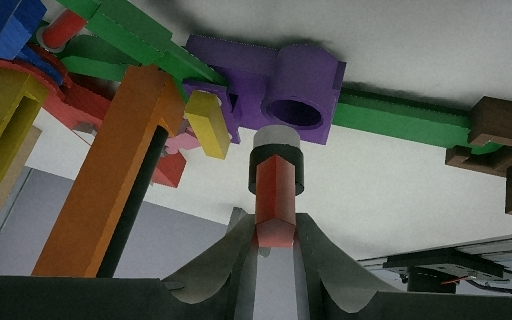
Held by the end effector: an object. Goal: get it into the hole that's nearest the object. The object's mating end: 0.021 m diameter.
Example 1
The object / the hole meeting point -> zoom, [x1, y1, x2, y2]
[190, 0, 430, 240]
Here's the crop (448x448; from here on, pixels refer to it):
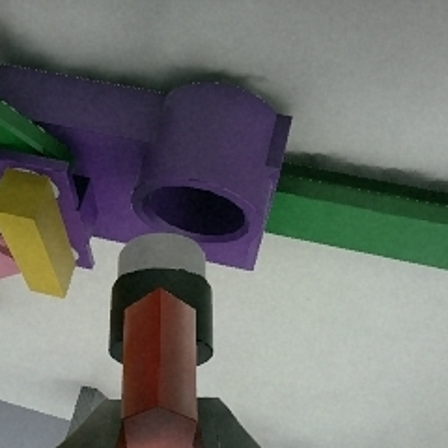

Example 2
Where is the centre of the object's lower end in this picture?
[162, 251]

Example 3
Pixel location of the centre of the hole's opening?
[195, 216]

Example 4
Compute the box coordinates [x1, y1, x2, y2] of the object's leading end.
[120, 230, 203, 271]

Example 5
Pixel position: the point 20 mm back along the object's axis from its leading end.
[161, 327]

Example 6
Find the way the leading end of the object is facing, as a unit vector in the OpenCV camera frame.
[0.04, -0.91, 0.42]

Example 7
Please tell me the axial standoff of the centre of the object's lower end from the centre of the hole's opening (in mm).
12.7 mm

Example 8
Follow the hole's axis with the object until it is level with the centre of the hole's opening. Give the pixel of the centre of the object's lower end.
[174, 206]

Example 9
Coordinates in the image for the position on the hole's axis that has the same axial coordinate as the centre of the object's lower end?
[183, 261]

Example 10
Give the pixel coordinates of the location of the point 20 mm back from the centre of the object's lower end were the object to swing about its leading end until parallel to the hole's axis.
[140, 327]

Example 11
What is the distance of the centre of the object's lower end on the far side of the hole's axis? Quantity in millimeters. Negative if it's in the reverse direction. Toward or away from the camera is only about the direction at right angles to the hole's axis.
-2.1

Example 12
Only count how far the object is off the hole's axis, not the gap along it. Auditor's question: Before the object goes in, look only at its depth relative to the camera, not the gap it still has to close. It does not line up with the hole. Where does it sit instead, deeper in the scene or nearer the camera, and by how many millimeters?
Nearer the camera, 2.1 mm

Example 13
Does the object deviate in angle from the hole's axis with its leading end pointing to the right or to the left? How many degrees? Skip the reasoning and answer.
Left, 13.1°

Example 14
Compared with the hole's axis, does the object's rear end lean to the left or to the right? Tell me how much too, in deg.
Right, 13.1°

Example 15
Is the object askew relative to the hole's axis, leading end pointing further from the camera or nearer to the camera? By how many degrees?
Further, 5.4°

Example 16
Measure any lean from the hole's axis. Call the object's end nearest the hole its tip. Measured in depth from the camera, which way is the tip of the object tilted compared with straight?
Away from the camera
